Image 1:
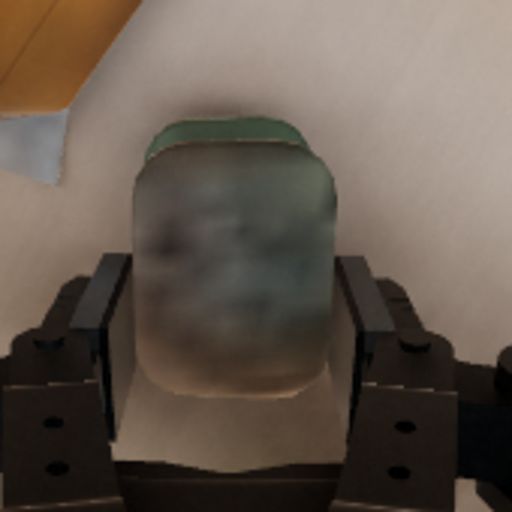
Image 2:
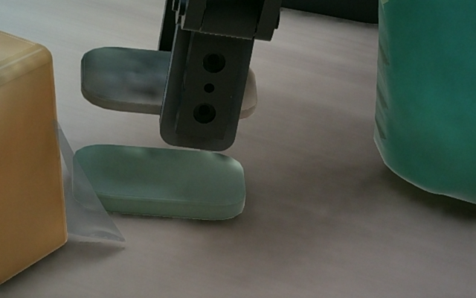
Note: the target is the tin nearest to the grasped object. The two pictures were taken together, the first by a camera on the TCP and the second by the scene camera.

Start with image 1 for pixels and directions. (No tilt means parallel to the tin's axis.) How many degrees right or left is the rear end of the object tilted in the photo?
3.7° left.

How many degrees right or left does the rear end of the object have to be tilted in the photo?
3.7° right.

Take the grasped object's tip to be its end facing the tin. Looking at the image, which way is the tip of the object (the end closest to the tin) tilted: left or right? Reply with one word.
right
